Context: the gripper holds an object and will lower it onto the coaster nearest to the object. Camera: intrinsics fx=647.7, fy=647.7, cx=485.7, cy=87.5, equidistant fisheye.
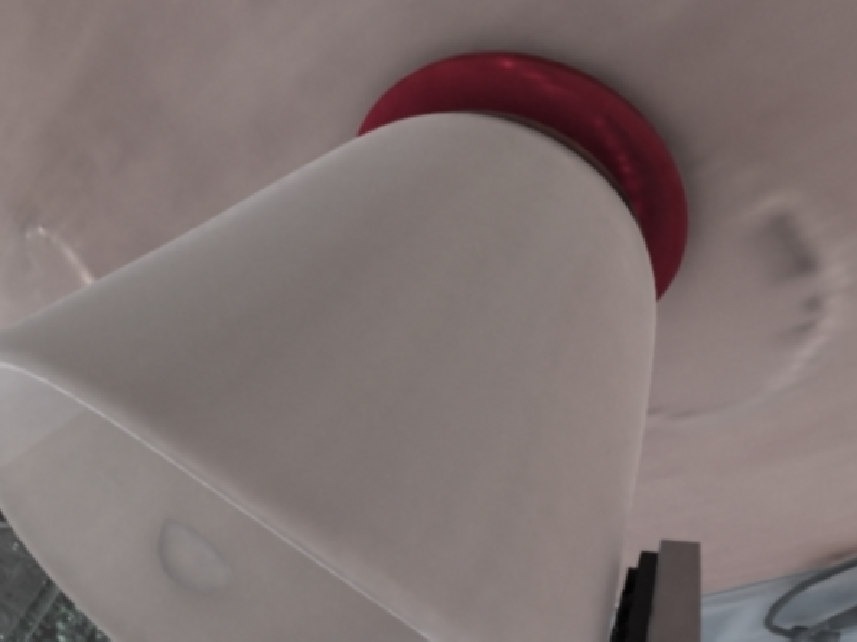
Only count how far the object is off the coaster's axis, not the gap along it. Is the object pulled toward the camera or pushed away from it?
pushed
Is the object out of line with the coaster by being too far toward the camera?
No
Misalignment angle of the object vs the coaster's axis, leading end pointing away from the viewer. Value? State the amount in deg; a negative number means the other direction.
9
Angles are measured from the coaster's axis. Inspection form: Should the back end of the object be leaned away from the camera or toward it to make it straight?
The back end should be leaned 9° away from the camera.
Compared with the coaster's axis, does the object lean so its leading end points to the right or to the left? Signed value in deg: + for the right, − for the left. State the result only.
5
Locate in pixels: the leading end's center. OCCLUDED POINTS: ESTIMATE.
(489, 260)
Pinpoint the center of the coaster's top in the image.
(508, 222)
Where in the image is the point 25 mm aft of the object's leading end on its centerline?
(453, 315)
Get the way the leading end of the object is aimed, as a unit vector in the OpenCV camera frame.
[0.31, -0.23, 0.92]
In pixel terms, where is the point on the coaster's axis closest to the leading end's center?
(496, 248)
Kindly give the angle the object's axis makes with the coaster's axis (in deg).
11
